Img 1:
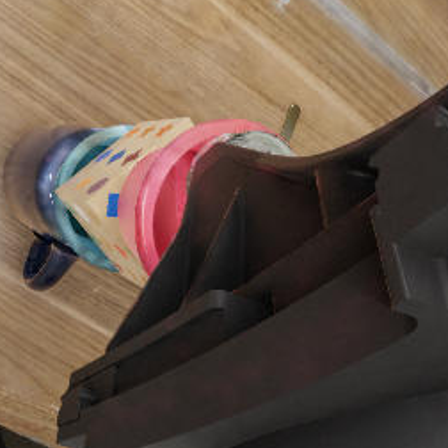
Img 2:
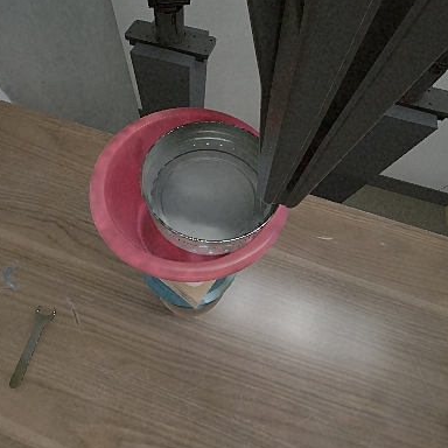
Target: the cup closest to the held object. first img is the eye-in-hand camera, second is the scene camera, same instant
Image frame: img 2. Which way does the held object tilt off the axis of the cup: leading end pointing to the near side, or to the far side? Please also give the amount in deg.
0°

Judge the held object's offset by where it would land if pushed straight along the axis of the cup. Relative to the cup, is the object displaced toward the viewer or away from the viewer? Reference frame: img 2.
Toward the viewer

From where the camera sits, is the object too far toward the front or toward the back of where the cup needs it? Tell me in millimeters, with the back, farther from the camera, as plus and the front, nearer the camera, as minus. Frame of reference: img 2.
-10.4 mm
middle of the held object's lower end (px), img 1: (233,187)
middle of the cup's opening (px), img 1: (234,220)
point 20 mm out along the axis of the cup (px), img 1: (267,226)
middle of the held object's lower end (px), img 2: (208,199)
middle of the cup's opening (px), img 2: (190,177)
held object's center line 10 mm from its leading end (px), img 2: (210,182)
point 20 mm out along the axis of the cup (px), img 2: (191,137)
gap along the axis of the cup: 4.0 mm
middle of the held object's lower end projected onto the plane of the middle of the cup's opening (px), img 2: (207,204)
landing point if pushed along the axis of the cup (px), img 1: (227,186)

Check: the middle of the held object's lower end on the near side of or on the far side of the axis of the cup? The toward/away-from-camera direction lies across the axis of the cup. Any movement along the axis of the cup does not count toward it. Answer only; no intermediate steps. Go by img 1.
near side

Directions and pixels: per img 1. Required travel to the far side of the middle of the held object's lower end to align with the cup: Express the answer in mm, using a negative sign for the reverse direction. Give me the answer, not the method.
5.0
